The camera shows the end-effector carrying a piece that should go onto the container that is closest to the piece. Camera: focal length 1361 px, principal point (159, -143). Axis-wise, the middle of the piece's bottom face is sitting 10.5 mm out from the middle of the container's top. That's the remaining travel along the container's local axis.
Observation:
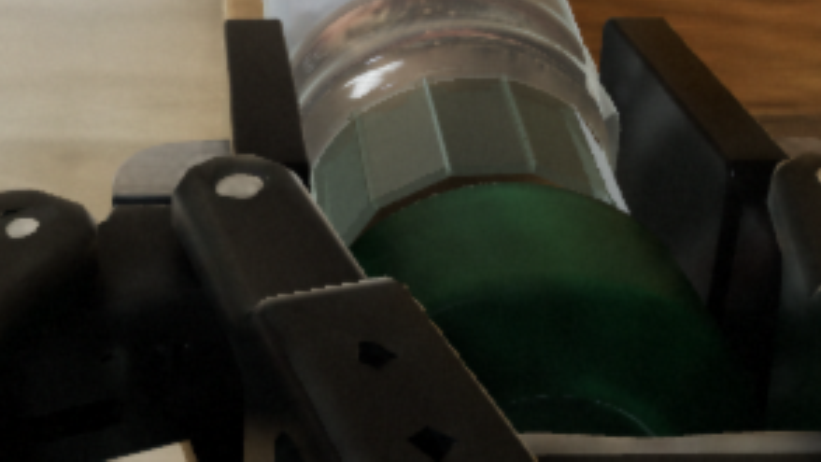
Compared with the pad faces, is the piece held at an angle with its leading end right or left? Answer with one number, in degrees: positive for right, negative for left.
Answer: 1

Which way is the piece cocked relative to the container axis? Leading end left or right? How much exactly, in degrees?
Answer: left, 2 degrees

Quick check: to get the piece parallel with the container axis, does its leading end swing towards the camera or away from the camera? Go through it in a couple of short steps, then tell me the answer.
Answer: If it were straight, the piece would be seen about 50° from end-on
It's seen about 41° from end-on
Its back end leans 50 - 41 = 9° towards the camera, so its leading end points away from the camera
=> towards

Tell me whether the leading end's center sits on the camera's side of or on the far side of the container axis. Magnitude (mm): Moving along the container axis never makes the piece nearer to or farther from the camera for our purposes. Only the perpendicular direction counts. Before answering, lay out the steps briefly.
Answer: Leading end at (497, 351), container at (481, 284)
Gap along the axis ≈ 10.5 mm
Pushed straight on, it lands at (476, 273)
Its miss has a component of 12.1 px towards the camera
Scale that way ≈ 6.72 px/mm
Offset = 12.1 / 6.72 = 1.8 mm
=> camera's side, 1.8 mm

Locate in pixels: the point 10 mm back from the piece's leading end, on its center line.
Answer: (520, 423)

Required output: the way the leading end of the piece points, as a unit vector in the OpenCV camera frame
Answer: [0.02, -0.33, 0.94]

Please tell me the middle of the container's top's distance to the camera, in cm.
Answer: 15.8 cm

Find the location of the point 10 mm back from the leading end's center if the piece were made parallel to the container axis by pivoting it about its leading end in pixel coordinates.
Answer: (520, 435)
